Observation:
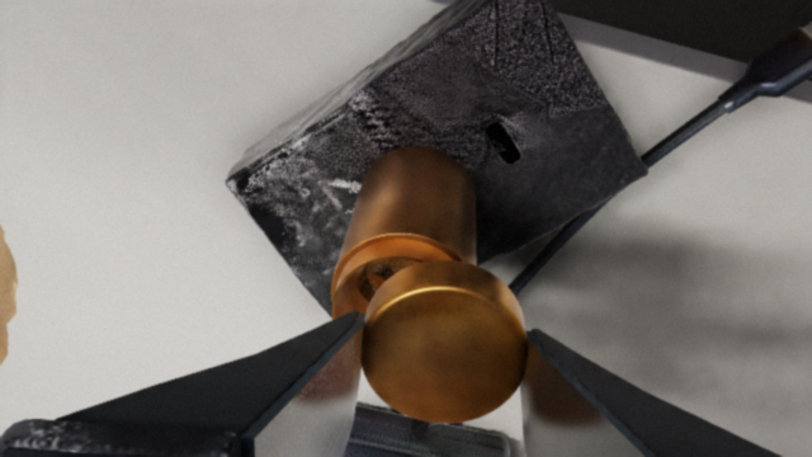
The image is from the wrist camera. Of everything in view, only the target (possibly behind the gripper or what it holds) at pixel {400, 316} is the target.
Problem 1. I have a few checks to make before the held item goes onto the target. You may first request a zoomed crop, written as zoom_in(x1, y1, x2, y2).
zoom_in(220, 97, 580, 457)
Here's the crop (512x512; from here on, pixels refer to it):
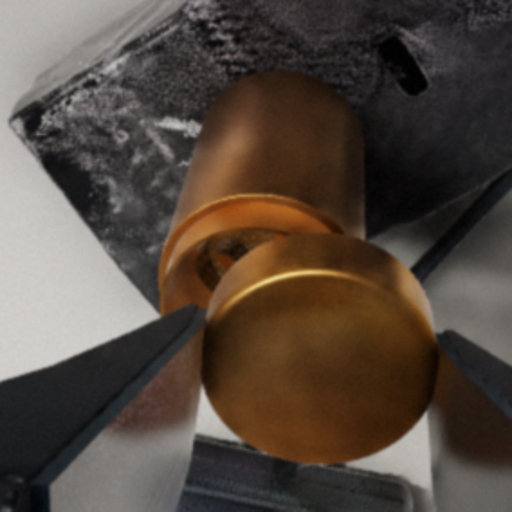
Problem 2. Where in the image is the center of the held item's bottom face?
[319, 331]
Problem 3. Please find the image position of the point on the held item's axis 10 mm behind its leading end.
[318, 371]
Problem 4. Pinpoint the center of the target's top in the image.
[257, 312]
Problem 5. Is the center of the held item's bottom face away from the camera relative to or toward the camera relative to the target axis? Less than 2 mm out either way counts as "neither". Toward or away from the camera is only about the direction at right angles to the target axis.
toward
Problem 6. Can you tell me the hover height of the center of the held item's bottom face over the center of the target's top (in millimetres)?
7 mm
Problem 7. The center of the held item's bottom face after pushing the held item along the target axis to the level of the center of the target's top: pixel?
[320, 304]
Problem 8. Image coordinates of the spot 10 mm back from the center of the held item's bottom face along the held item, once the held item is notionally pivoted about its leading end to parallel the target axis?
[316, 374]
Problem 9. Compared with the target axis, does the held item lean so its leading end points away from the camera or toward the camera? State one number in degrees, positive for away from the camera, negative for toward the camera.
3
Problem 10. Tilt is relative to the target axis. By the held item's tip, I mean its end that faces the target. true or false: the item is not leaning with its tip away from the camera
false
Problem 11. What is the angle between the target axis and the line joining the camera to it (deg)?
35°
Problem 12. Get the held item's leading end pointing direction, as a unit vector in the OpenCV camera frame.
[0.06, -0.43, 0.90]
